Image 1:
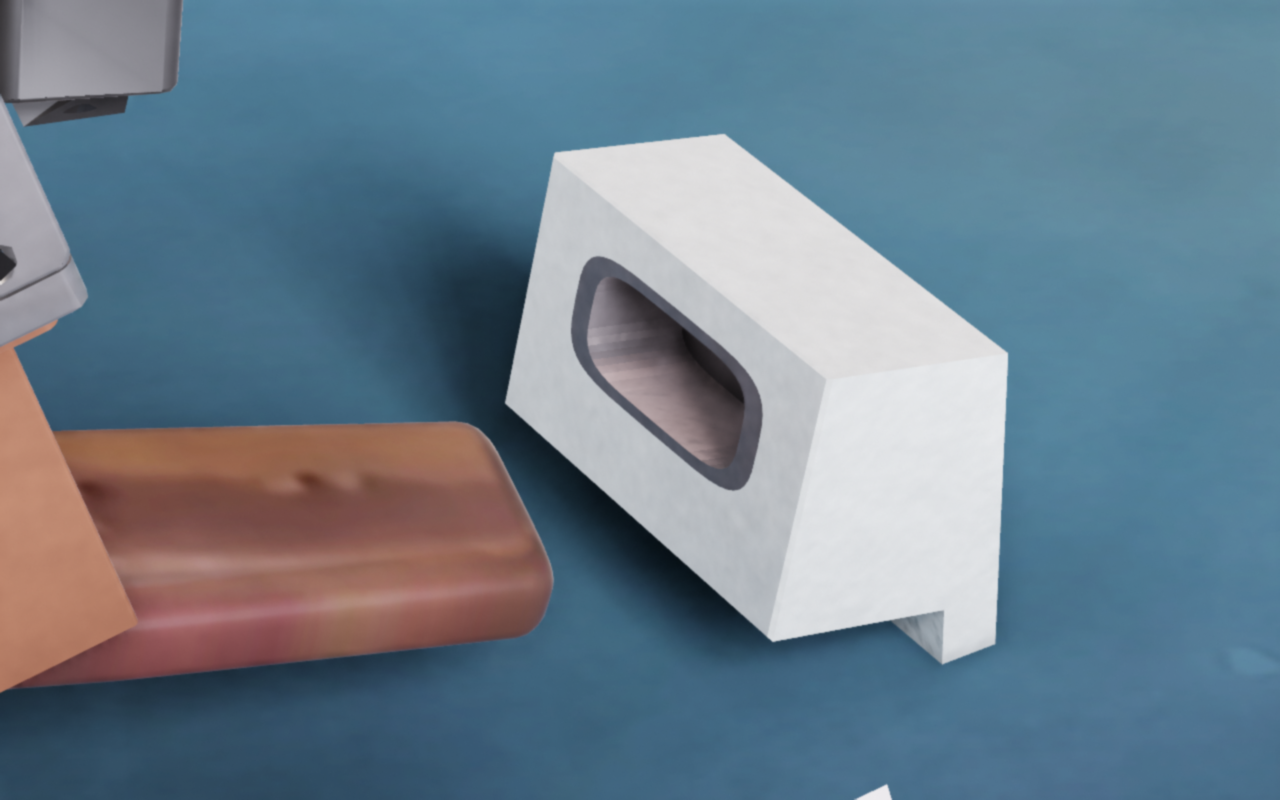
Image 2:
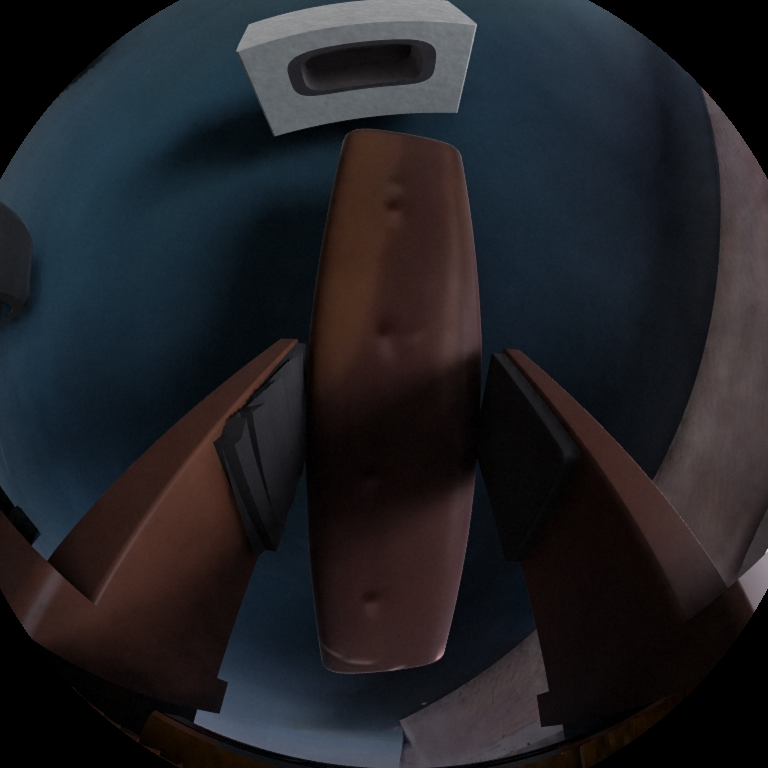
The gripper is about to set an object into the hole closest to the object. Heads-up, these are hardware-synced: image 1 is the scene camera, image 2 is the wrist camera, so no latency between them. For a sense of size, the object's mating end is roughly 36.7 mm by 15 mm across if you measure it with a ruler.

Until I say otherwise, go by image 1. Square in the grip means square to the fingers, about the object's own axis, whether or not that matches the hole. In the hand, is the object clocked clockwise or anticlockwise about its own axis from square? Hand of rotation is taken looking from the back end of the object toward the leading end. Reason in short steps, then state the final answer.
Across its leading end, its midline runs from [508, 559] to [527, 494]
Square in the fingers, that would run from [511, 565] to [524, 488]
So it's rolled about 12° clockwise
So: Clockwise

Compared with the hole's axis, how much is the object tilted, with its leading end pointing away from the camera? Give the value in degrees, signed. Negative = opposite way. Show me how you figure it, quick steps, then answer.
If it were straight, the object would be seen about 57° from end-on
It's seen about 68° from end-on
Its back end leans 68 - 57 = 11° further from the camera, so its leading end points nearer to the camera
So: -11

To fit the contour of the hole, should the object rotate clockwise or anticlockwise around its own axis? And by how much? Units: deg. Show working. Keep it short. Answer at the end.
Across its leading end, its midline runs from [508, 559] to [527, 494]
Matched to the hole, that would run from [511, 564] to [524, 488]
So it's rolled about 11° clockwise
So: 11° anticlockwise

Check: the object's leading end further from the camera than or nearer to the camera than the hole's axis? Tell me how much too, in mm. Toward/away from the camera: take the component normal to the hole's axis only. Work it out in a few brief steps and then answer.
Image 1: leading end at [518, 527], hole at [664, 371]
Image 2: leading end at [402, 143], hole at [363, 66]
Let g be the gap along the axis, d the offset away from image 1's camera, and s the offset downward in image 1
s ≈ 18.4 mm
In image 1 it looks 23.1 mm out along the axis: 0.82 g + 0.57 d - 0.01 s = 23.1
In image 2 it looks 4.7 mm across the axis (right is positive): -0.91 d + 0.41 s = 4.7
Solving: g = 26.2 mm, d = 3.1 mm
So: 3.1 mm further

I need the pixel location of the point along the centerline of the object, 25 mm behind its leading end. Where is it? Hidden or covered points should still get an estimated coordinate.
[349, 537]

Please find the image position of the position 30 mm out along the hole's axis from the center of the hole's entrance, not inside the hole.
[487, 396]

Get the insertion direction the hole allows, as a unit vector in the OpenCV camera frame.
[0.82, -0.12, 0.57]

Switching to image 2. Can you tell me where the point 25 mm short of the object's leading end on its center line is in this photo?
[401, 204]

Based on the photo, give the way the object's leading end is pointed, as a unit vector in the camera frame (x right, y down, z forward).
[0.04, -1.00, 0.01]

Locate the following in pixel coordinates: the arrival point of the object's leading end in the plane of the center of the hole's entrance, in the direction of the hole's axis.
[387, 101]

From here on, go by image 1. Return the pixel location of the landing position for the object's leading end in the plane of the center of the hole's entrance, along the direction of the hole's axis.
[671, 502]

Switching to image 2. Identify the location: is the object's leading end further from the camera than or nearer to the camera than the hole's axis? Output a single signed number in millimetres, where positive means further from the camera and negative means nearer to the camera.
+18.2

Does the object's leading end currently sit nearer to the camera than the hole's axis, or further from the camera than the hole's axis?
Further
